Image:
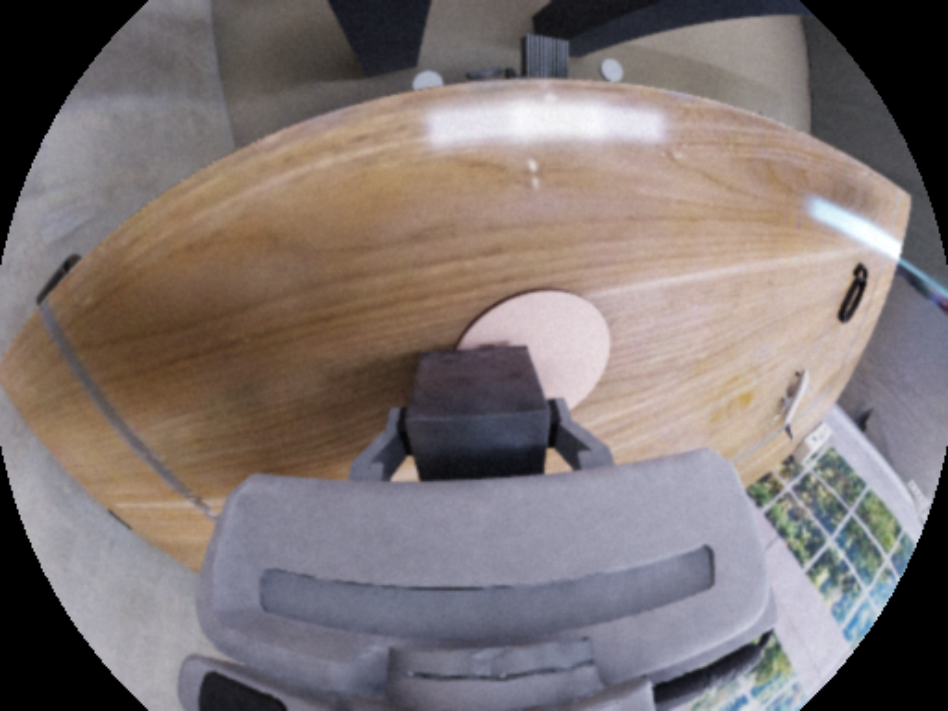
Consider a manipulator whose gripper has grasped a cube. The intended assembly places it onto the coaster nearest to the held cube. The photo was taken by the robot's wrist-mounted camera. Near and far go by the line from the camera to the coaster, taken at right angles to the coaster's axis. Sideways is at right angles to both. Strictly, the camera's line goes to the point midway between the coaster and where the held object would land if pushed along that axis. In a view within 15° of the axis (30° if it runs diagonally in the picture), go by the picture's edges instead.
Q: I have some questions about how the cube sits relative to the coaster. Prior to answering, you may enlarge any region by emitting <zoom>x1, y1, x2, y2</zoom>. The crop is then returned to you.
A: <zoom>240, 90, 740, 590</zoom>
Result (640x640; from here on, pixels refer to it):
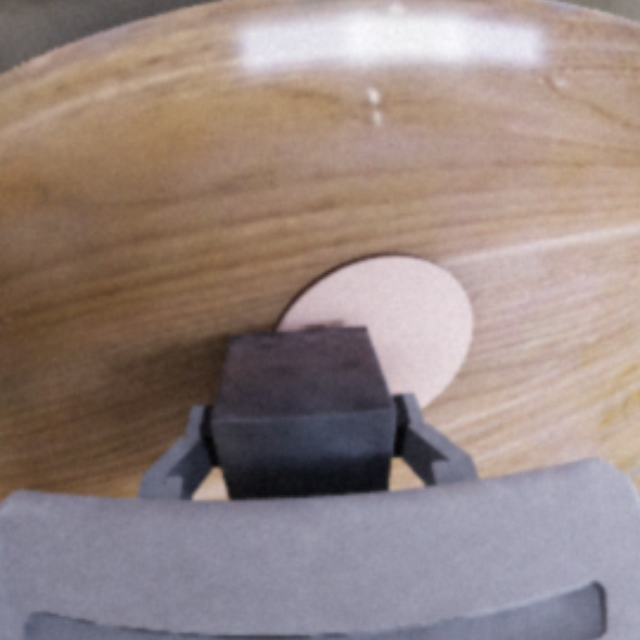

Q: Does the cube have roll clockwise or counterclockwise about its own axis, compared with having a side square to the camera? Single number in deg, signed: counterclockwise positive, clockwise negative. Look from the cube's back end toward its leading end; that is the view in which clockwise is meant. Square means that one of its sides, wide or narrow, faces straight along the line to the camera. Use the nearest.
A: 0.9

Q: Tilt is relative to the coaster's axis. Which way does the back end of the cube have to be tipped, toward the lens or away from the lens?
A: Away from the lens

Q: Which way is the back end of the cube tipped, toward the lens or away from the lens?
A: Toward the lens

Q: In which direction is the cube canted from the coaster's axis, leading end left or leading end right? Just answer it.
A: Right

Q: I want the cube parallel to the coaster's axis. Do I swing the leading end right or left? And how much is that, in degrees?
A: Left, 6.7 deg

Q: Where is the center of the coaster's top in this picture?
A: (376, 358)

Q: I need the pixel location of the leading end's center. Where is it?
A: (302, 388)

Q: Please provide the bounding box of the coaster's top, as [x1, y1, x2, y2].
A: [265, 256, 473, 435]

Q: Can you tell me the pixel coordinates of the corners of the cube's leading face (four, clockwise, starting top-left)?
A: (230, 333), (367, 324), (364, 433), (248, 441)

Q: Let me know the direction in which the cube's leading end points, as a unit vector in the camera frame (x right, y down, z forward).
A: [-0.02, -0.47, 0.88]

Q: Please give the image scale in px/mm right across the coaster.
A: 2.2

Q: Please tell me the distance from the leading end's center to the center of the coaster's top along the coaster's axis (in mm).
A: 8 mm

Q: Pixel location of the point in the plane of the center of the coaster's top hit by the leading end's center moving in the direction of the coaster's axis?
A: (298, 375)

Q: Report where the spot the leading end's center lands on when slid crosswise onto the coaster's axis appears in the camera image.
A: (383, 370)
